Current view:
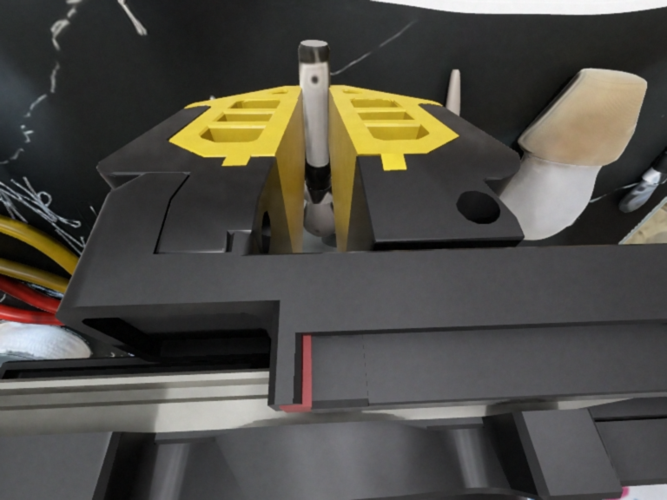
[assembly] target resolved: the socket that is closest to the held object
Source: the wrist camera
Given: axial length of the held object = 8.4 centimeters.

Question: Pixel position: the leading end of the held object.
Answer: (320, 234)
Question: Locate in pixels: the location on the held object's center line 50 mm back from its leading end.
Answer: (318, 149)
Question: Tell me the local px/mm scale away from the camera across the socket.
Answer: 1.5
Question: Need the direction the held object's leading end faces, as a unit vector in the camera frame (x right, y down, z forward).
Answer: [-0.02, 0.56, 0.83]
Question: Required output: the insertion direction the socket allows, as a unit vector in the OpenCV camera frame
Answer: [-0.03, 0.58, 0.82]
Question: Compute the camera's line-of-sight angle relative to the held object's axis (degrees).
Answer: 37°
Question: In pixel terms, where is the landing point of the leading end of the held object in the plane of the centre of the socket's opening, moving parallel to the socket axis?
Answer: (320, 244)
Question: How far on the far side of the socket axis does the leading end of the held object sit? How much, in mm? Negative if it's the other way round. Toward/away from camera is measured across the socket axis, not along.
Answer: -2.6
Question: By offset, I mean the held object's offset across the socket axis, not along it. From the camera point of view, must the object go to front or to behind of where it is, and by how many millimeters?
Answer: To behind, 2.6 mm
